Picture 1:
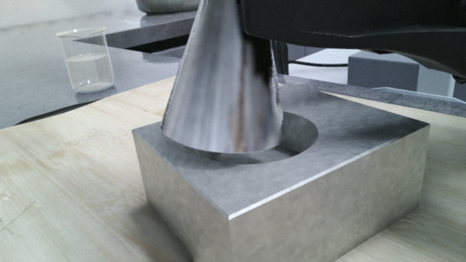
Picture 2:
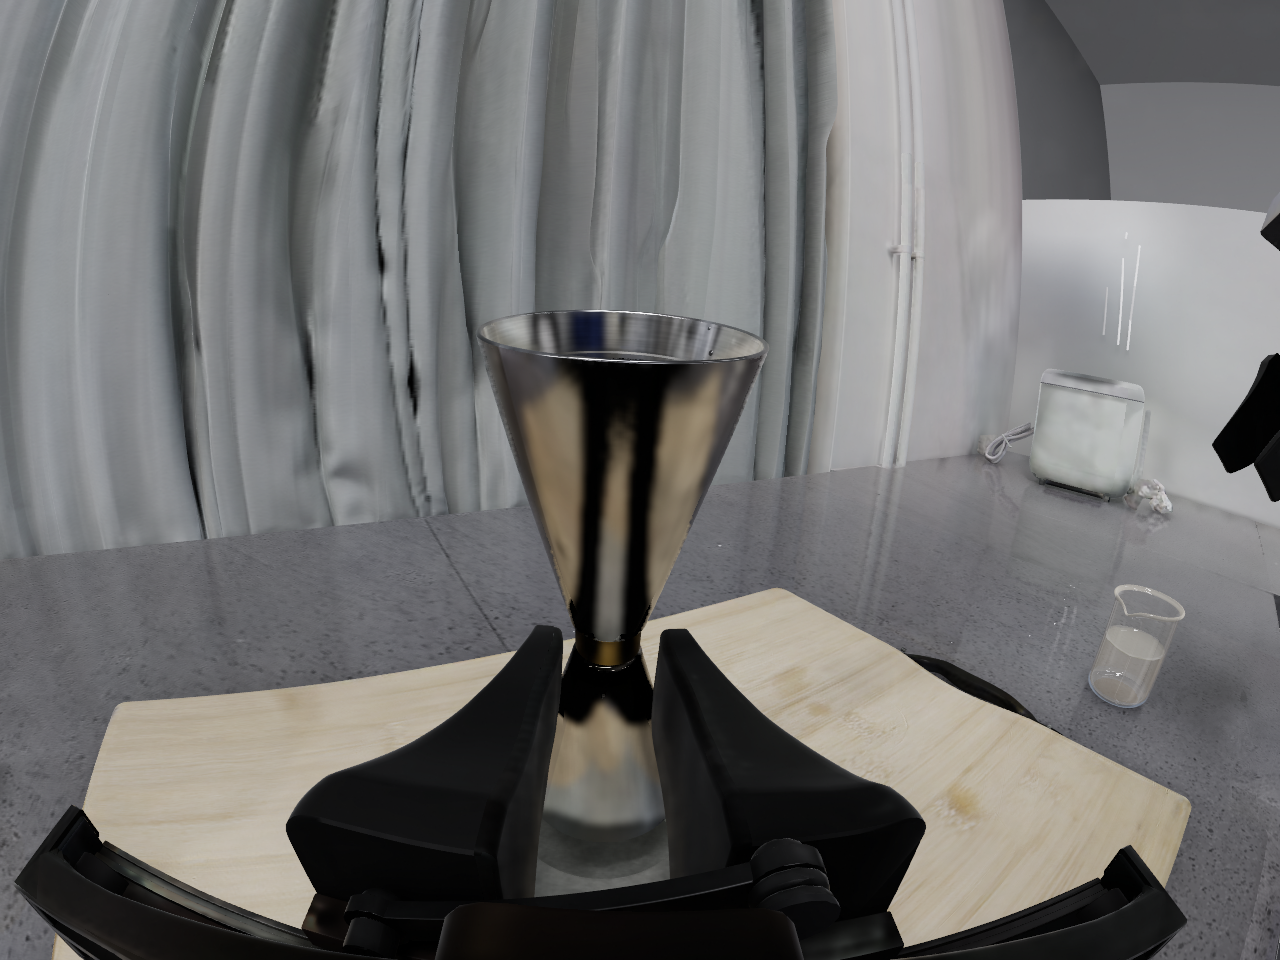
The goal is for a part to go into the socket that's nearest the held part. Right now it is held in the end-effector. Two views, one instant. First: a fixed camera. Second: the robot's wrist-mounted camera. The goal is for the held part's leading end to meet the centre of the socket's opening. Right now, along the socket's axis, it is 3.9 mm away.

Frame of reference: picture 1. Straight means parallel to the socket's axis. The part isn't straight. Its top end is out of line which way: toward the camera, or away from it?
away

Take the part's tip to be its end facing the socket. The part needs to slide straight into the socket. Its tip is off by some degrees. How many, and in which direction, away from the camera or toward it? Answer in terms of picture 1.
3 degrees, toward the camera.

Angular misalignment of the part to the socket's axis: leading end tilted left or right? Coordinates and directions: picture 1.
Left

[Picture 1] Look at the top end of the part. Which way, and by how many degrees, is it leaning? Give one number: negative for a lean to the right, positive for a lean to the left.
-10°

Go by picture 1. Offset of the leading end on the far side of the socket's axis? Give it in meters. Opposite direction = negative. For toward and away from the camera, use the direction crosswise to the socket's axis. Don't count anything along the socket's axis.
-0.0020

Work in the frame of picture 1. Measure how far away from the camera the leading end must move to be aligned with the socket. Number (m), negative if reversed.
0.0020

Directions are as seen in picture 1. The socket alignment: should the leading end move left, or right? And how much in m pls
0.0098 m right

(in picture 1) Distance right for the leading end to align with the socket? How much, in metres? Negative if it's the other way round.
0.0098

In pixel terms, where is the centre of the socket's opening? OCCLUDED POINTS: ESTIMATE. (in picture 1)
(253, 133)

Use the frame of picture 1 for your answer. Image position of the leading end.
(223, 127)

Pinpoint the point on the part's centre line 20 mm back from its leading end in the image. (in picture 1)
(228, 67)

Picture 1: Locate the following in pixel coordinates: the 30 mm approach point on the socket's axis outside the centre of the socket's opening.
(246, 44)

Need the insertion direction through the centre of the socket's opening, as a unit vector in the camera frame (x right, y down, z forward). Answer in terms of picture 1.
[0.09, 0.91, 0.40]

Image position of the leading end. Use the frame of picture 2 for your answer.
(602, 777)

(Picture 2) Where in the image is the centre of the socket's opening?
(600, 813)

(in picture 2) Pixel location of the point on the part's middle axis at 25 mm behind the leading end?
(604, 717)

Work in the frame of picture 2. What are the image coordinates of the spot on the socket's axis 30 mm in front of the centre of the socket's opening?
(601, 727)

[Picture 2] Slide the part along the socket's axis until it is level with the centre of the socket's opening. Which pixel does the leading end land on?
(602, 787)

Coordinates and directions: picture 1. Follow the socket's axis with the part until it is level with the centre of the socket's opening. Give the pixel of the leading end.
(224, 138)

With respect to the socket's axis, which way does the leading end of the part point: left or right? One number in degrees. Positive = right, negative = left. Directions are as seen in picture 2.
0

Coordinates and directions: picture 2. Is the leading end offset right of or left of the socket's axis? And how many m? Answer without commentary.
0.0005 m right

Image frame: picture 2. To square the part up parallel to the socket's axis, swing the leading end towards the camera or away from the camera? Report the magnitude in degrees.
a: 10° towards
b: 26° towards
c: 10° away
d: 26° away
a
